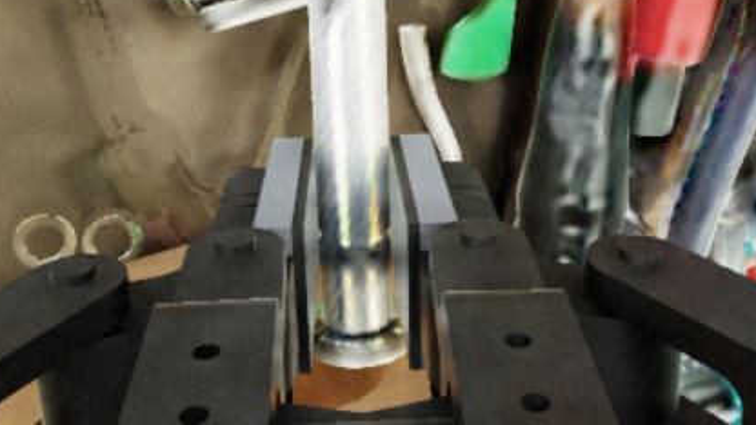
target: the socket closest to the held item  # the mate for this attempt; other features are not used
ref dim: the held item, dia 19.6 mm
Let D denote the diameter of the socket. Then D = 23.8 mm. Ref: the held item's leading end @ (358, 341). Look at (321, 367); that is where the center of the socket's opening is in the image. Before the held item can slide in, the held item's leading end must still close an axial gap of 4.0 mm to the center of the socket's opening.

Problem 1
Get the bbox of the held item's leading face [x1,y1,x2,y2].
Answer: [302, 313, 413, 372]

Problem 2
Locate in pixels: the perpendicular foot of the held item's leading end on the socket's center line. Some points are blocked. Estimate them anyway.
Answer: (318, 348)

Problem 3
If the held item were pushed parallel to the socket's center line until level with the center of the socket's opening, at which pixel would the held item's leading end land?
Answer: (361, 360)

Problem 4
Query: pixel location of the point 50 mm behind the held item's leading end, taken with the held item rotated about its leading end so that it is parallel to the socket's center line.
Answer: (318, 67)

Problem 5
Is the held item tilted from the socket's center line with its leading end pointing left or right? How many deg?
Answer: left, 6 degrees

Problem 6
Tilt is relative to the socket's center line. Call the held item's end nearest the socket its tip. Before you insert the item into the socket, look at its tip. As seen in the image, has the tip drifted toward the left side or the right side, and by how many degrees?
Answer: The left side, 6 degrees

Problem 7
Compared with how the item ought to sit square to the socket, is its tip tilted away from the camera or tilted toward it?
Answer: Toward it
